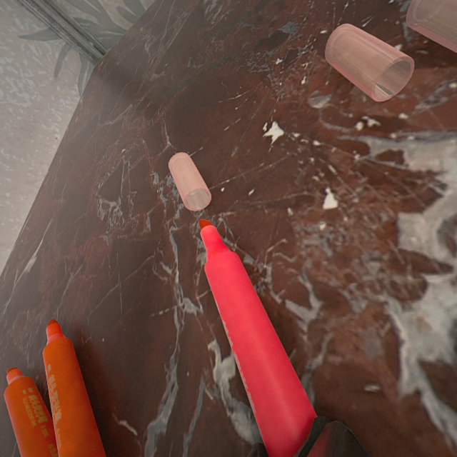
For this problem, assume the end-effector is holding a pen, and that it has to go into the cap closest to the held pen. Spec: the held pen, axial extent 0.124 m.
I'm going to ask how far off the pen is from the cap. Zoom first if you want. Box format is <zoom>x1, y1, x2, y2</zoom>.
<zoom>150, 160, 250, 260</zoom>
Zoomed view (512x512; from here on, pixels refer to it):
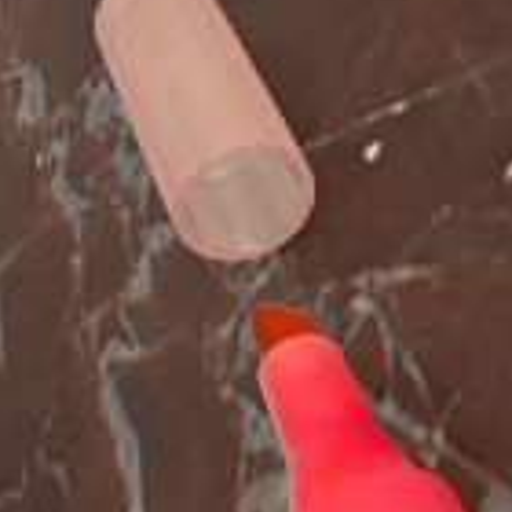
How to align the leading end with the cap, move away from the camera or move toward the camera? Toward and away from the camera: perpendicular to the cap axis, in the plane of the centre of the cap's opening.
toward
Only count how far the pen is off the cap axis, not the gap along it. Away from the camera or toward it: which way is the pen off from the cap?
away
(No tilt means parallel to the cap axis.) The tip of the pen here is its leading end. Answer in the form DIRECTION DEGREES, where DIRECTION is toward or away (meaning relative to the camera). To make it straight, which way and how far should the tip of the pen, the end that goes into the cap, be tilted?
toward 2
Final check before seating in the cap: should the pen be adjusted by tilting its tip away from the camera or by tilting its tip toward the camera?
It should be adjusted by tilting its tip 2° toward the camera.
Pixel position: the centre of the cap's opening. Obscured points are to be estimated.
(245, 205)
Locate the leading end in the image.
(277, 314)
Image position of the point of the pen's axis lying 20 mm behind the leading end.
(343, 472)
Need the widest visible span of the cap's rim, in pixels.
116 px
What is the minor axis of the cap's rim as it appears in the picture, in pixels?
88 px
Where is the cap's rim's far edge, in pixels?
(263, 243)
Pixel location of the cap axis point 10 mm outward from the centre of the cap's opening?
(277, 270)
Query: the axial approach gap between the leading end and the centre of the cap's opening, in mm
12.3 mm
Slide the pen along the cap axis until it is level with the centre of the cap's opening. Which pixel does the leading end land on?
(239, 231)
